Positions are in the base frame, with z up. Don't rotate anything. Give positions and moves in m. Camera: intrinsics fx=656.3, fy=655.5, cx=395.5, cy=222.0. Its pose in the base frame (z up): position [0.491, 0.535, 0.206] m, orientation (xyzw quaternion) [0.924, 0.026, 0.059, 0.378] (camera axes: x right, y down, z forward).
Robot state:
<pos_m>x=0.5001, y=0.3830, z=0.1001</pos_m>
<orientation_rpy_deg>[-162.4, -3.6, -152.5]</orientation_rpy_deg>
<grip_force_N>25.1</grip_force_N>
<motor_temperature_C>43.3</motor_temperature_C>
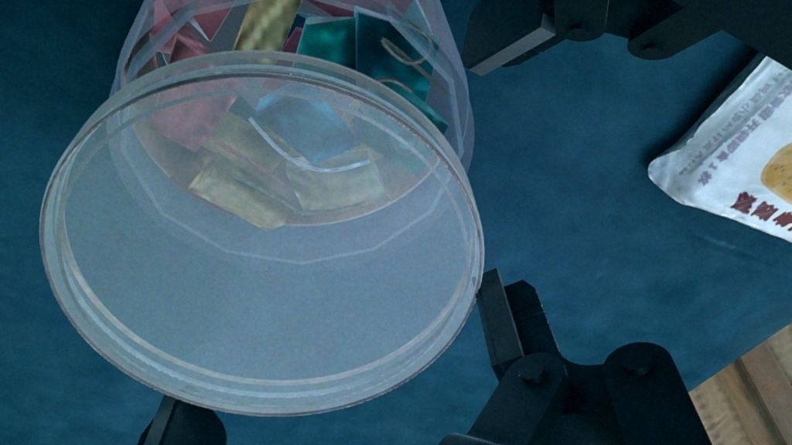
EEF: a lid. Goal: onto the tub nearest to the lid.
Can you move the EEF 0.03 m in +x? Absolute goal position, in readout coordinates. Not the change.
x=0.5301, y=0.3830, z=0.1001
